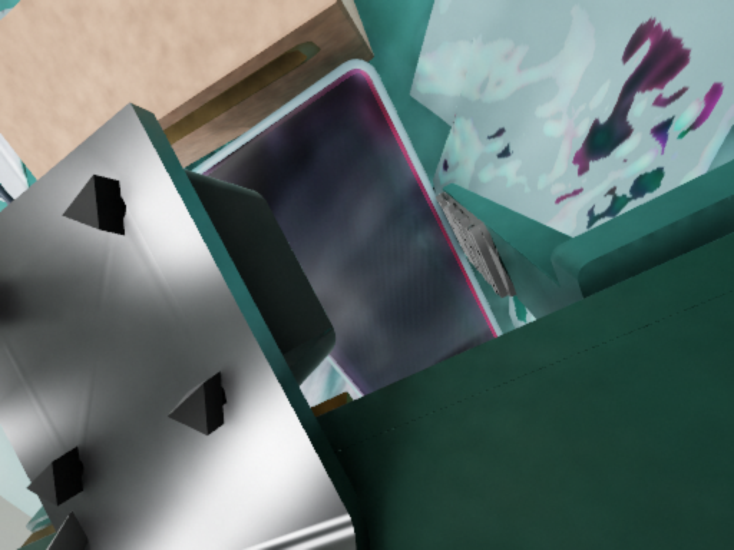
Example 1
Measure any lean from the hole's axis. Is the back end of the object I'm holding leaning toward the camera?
No.

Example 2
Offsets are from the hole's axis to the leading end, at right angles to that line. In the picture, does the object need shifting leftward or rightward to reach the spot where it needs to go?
It needs shifting leftward.

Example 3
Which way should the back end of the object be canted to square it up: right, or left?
It should be canted left.
